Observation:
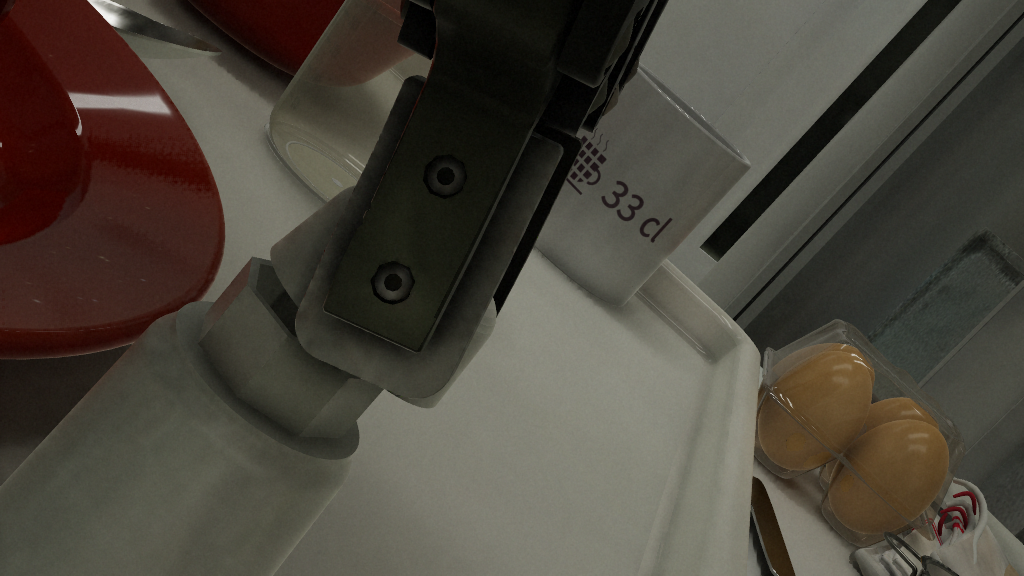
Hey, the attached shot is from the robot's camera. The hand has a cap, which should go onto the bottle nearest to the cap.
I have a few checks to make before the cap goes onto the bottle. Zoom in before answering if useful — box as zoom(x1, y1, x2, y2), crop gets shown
zoom(240, 230, 530, 520)
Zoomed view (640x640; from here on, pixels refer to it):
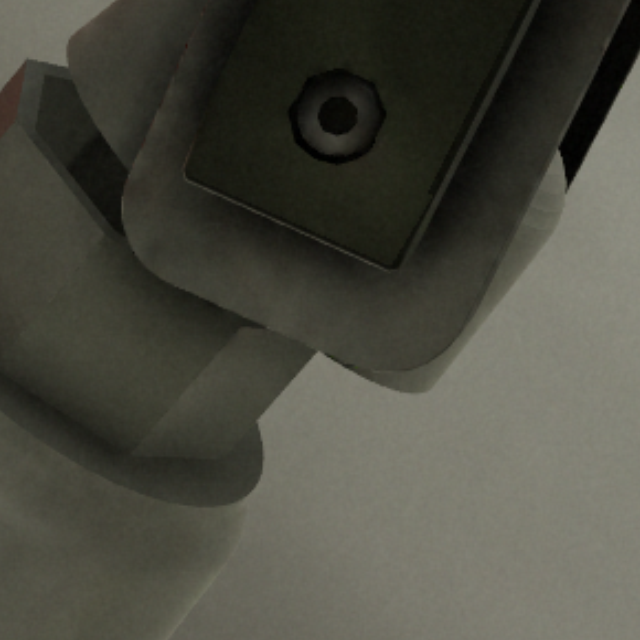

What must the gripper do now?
Tilt the cap's back end 4° left and 4° closer to the camera, pivoting on its lower end. Shift the cap 4 mm left. Then guide it straight on.
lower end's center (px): (257, 208)
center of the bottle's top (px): (178, 196)
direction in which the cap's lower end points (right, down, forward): [-0.70, 0.69, 0.16]
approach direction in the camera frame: [-0.64, 0.73, 0.24]
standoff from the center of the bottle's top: 3 mm
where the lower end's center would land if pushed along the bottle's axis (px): (229, 240)
